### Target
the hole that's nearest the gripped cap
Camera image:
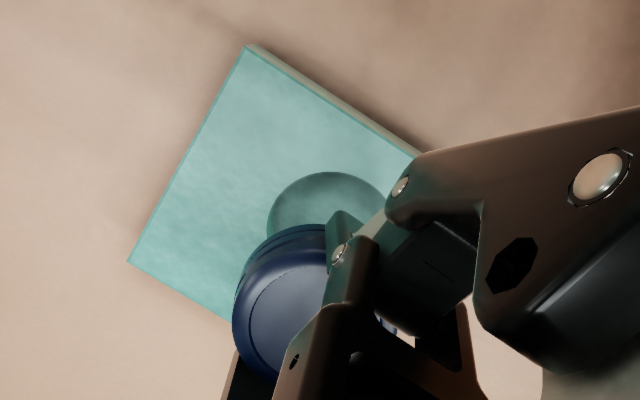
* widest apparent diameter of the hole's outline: 131 px
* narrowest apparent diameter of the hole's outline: 120 px
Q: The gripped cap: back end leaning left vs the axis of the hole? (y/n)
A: no
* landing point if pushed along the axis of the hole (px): (321, 251)
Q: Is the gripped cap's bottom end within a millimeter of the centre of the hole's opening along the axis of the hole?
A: no
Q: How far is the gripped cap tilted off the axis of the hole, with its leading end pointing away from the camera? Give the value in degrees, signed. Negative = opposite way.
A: 4
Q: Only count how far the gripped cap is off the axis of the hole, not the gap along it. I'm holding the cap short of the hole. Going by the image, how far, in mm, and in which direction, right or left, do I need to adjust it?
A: 2 mm, right
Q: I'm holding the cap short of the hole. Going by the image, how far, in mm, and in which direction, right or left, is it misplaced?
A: 2 mm, left
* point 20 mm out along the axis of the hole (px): (326, 259)
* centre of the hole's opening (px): (331, 235)
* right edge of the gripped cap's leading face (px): (385, 303)
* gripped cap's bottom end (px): (313, 293)
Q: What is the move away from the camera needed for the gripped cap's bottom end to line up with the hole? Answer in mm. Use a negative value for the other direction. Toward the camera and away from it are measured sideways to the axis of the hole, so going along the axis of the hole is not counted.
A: -7
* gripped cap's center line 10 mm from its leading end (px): (314, 309)
